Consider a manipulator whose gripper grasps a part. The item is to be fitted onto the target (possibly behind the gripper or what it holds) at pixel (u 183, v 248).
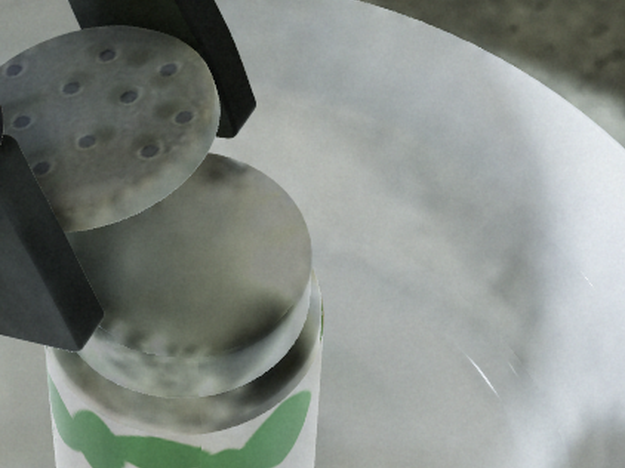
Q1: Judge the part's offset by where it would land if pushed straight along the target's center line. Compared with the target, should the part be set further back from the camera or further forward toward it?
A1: Further back

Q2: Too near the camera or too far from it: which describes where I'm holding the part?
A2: Too near the camera.

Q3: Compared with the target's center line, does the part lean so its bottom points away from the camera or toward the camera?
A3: Toward

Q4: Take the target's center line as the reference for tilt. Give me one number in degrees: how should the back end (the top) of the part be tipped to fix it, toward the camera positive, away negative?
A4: +9.7°

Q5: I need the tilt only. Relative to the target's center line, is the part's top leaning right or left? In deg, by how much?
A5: Left, 13.1°

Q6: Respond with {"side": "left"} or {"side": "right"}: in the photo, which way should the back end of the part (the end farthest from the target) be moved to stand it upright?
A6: {"side": "right"}

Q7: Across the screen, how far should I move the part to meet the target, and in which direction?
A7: 13.3 mm to the right

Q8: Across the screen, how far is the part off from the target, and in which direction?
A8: 13.3 mm to the left
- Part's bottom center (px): (90, 138)
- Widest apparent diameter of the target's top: 259 px
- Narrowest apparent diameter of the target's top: 210 px
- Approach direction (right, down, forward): [-0.08, 0.60, 0.80]
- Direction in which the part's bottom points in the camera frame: [0.16, 0.70, 0.70]
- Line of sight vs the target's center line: 35.2°
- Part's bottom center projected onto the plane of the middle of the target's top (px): (99, 277)
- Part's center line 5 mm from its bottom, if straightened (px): (89, 116)
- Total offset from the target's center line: 1.41 cm
